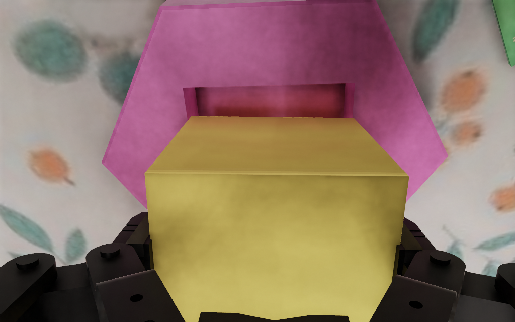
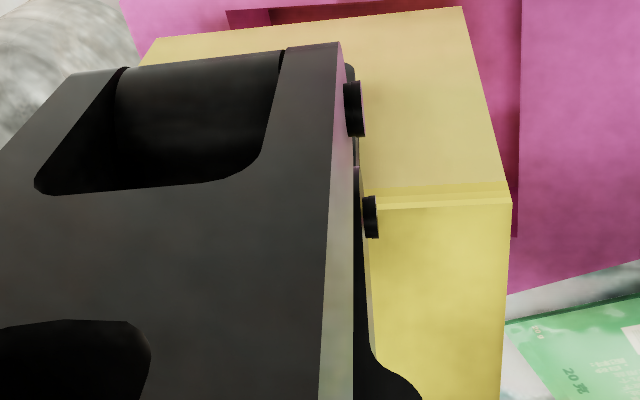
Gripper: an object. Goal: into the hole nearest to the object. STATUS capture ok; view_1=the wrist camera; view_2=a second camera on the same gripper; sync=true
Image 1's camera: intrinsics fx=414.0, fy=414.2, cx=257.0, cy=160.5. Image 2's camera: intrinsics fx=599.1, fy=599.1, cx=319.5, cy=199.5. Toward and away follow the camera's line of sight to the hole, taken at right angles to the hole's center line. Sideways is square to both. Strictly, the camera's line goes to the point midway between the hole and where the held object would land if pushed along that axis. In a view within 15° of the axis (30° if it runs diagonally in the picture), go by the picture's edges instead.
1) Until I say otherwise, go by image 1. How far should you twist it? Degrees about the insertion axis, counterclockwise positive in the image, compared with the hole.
+2
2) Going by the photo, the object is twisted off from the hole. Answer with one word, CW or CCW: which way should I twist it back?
CCW
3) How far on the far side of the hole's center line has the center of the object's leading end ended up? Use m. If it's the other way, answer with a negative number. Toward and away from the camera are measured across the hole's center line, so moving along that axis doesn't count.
0.0127
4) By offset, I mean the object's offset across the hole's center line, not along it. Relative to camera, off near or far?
Far
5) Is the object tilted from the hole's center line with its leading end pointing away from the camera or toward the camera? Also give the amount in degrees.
away, 14 deg
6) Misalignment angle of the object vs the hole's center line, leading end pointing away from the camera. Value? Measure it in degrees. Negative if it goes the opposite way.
14
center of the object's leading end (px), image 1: (271, 194)
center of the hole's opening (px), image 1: (270, 160)
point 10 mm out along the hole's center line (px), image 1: (270, 172)
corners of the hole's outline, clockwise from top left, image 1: (182, 87), (356, 82), (344, 220), (202, 222)
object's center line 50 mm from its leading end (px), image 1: (271, 254)
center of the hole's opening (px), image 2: (378, 130)
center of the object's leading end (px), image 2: (324, 148)
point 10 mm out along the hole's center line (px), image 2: (369, 151)
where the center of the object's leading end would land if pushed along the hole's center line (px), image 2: (334, 130)
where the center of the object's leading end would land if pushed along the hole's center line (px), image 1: (271, 183)
